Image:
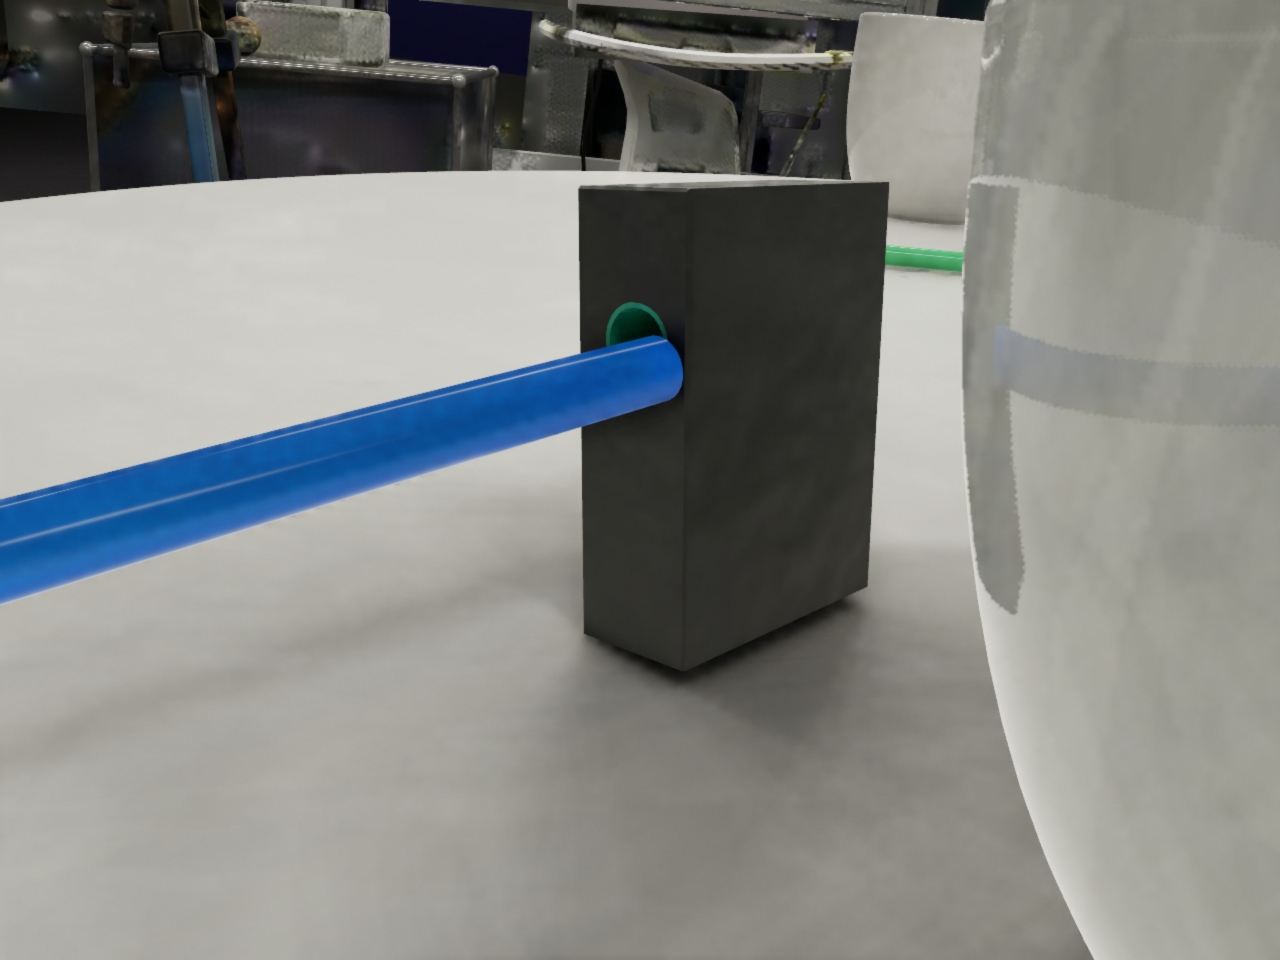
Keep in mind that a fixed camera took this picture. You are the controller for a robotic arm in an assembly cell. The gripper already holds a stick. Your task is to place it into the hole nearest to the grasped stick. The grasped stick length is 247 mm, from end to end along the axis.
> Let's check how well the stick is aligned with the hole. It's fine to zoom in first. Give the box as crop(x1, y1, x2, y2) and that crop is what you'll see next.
crop(460, 240, 810, 590)
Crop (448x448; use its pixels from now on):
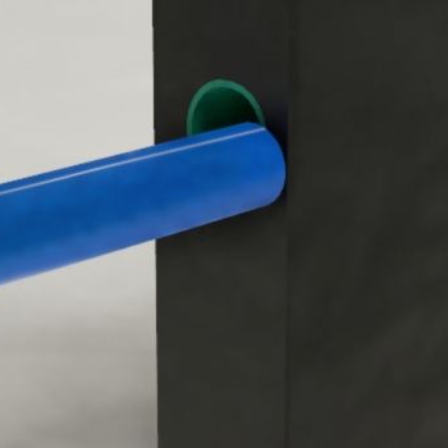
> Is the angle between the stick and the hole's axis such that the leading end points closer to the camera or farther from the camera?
Closer
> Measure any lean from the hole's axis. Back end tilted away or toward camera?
away
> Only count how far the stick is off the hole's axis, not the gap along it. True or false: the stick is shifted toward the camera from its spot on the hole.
True
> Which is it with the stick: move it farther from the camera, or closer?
Move it farther from the camera, 3.7 mm.
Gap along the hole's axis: 0.8 mm
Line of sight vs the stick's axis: 45.6°
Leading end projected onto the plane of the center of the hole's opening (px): (259, 163)
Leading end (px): (253, 164)
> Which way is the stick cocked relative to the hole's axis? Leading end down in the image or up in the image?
Up
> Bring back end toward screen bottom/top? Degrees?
Toward screen top, 3.7°
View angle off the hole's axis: 44.1°
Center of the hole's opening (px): (225, 133)
